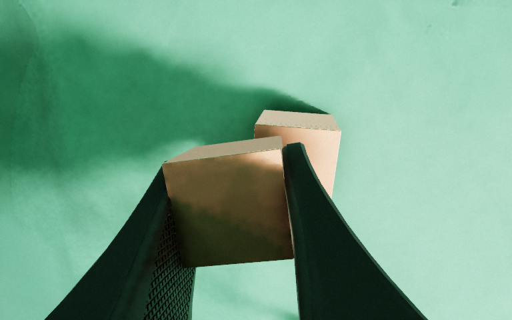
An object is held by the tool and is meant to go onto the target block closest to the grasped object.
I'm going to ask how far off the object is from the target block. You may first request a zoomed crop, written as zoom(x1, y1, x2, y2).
zoom(120, 10, 410, 300)
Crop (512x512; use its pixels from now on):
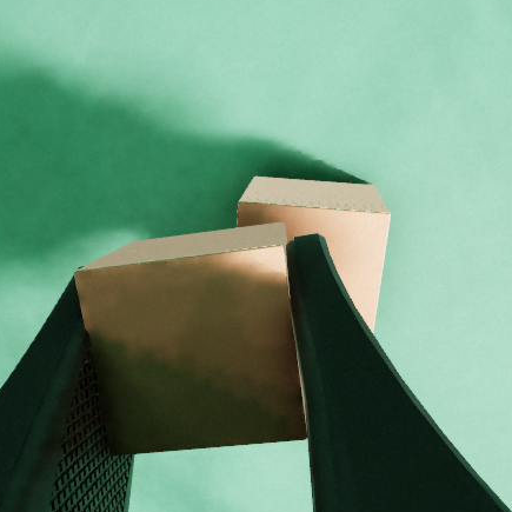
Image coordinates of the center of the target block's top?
(306, 276)
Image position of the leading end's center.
(217, 304)
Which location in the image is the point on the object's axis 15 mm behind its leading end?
(206, 326)
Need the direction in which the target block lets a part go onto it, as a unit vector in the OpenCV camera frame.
[0.13, -0.33, 0.93]
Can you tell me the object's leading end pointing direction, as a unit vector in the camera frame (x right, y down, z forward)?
[0.09, -0.19, 0.98]
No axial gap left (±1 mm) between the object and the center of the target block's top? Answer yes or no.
no
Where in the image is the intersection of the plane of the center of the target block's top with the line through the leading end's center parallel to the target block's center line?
(225, 287)
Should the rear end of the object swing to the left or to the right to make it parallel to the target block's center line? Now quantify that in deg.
1° left
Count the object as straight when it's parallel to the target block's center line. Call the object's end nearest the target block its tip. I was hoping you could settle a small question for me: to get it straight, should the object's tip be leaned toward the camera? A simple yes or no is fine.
Yes
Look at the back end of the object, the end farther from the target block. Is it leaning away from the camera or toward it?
Toward it
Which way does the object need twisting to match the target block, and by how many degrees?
Clockwise, 12°
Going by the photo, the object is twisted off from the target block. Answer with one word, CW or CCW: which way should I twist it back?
CW
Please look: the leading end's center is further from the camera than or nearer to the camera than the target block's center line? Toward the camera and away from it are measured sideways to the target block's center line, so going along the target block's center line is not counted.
further
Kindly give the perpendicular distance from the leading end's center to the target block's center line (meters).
0.0177
